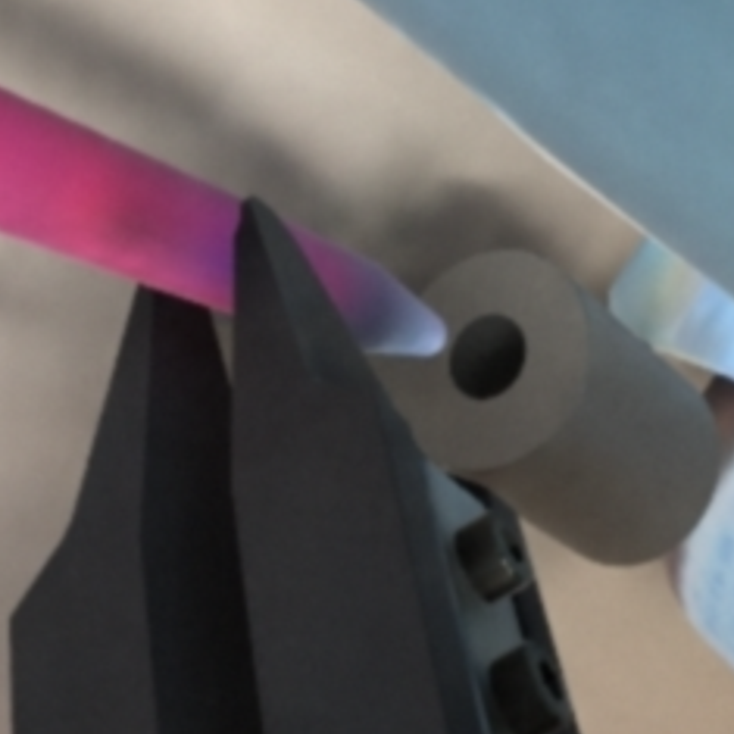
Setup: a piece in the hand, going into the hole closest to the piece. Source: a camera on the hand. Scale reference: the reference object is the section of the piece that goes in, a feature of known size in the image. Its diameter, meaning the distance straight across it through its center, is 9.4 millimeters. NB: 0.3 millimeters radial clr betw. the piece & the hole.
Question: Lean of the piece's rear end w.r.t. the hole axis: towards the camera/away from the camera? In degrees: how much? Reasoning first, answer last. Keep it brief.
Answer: If it were straight, the piece would be seen about 36° from end-on
It's seen about 27° from end-on
Its rear end leans 36 - 27 = 9° towards the camera, so its leading end points away from the camera
=> 9 deg towards
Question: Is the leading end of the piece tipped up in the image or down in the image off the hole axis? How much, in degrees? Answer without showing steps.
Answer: 6 deg up
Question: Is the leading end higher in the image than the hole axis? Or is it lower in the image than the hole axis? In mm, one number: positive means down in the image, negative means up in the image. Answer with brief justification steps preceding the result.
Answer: Leading end at (429, 335), hole at (487, 356)
Gap along the axis ≈ 11.7 mm
Pushed straight in, it lands at (477, 370)
Its miss has a component of 17.5 px down in the image
Scale that way ≈ 8.85 px/mm
Offset = 17.5 / 8.85 = 2.0 mm
=> 2.0
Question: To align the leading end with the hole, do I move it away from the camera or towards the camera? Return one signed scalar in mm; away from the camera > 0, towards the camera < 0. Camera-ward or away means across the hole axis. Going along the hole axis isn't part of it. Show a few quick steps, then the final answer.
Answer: Leading end at (429, 335), hole at (487, 356)
Gap along the axis ≈ 11.7 mm
Pushed straight in, it lands at (477, 370)
Its miss has a component of 0.1 px away from the camera
Scale that way ≈ 7.27 px/mm
Offset = 0.1 / 7.27 = 0.0 mm
=> 0.0
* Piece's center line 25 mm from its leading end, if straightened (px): (311, 248)
